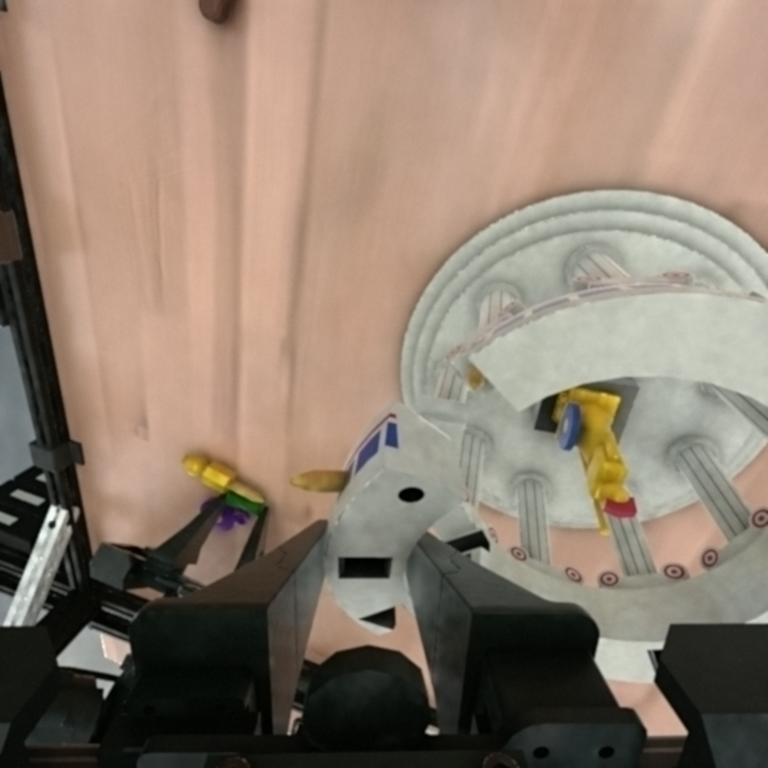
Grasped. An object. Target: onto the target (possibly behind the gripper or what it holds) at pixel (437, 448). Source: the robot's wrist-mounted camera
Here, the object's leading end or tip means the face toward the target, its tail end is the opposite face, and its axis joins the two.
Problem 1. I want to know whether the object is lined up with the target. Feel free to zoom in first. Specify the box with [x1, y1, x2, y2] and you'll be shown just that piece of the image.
[250, 370, 570, 690]
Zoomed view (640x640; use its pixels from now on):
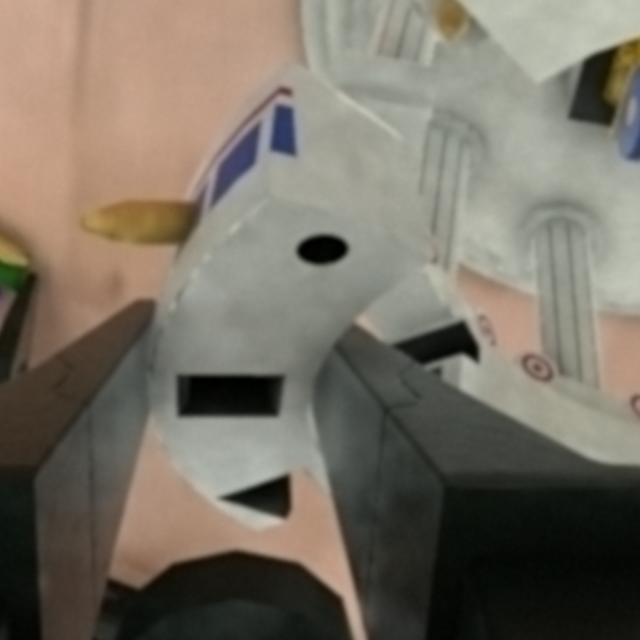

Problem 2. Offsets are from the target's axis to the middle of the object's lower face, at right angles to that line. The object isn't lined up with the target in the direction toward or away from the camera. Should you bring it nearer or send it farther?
Nearer

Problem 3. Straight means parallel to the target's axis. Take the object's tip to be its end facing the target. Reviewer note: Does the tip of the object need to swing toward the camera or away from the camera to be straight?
The tip needs to swing 12° away from the camera.

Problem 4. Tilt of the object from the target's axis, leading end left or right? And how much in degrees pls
left, 18°

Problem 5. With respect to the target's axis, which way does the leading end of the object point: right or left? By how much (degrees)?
left, 18°
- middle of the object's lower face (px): x=272, y=265
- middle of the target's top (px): x=374, y=156
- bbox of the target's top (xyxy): [321, 89, 432, 220]
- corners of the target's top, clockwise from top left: x=335, y=89, x=432, y=107, x=412, y=220, x=321, y=201
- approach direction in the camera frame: [0.25, -0.41, 0.88]
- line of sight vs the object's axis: 55°
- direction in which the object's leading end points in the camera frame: [-0.03, -0.64, 0.77]
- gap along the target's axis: 43.7 mm
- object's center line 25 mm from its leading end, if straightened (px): x=237, y=359
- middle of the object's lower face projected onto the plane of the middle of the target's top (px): x=315, y=149
